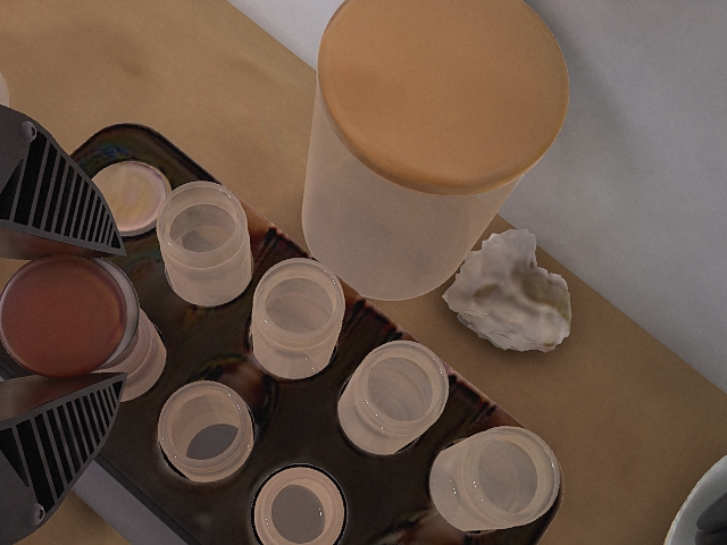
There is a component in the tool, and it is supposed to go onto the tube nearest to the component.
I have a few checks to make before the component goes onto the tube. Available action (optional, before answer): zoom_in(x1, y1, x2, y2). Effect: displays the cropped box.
zoom_in(0, 210, 250, 460)
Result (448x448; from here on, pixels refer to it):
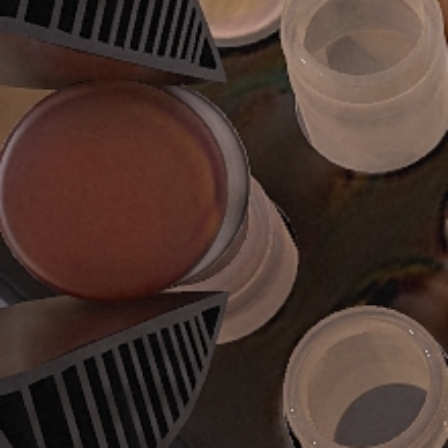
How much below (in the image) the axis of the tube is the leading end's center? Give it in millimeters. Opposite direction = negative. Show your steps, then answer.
Leading end at (139, 185), tube at (181, 221)
Gap along the axis ≈ 30.1 mm
Pushed straight on, it lands at (183, 239)
Its miss has a component of 18.4 px toward the bottom of the picture
Scale that way ≈ 5.93 px/mm
Offset = 18.4 / 5.93 = 3.1 mm
Answer: 3.1
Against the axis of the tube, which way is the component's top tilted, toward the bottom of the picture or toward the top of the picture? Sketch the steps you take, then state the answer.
Leading end at (139, 185)
10 mm back along its center line: (120, 188)
If it were straight, that would be at (121, 163)
The difference has a component of 24.3 px toward the bottom of the picture
At about 7.14 px/mm, that's 24.3 / 7.14 = 3.4 mm
Its top leans asin(3.4 / 10) = 20° that way, so its leading end points toward the top of the picture
Answer: Down
